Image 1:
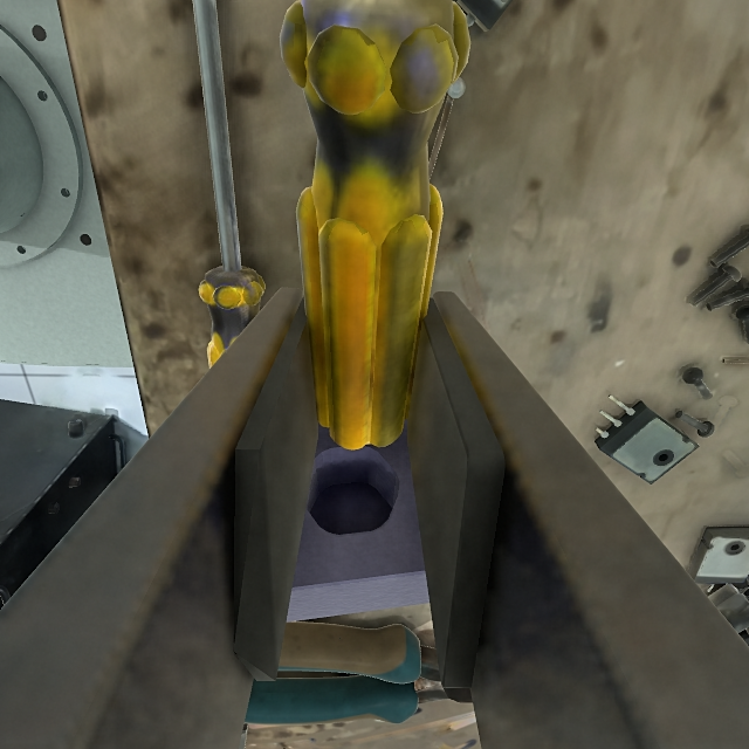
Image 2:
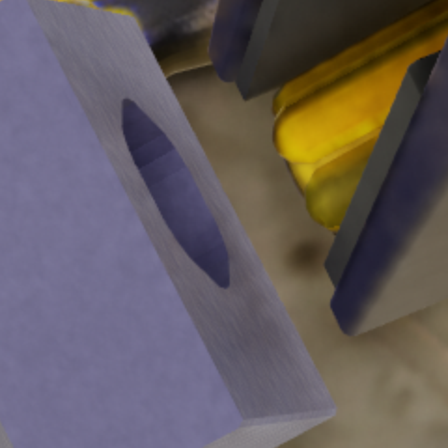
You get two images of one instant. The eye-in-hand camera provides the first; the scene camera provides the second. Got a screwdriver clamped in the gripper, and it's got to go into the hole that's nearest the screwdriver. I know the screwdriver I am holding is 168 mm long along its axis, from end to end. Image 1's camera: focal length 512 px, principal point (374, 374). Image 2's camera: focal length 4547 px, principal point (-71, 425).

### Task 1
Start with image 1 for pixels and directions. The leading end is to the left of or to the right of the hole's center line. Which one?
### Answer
right
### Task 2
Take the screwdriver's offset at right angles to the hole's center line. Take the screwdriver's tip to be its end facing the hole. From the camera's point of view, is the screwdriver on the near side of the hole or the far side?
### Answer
The far side.
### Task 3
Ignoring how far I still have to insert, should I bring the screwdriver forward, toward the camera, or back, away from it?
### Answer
I should bring it forward.
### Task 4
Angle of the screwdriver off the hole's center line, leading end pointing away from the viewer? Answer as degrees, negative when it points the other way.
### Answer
0
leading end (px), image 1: (362, 418)
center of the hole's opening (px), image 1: (350, 487)
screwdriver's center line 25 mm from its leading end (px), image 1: (366, 328)
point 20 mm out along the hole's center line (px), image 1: (349, 431)
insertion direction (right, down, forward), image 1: [-0.03, 0.64, 0.77]
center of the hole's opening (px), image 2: (176, 193)
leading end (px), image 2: (303, 184)
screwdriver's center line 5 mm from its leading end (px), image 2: (350, 158)
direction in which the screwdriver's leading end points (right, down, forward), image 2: [-0.84, 0.46, 0.29]
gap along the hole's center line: 9 mm
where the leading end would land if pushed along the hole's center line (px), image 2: (221, 229)
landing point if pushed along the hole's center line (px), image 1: (362, 442)
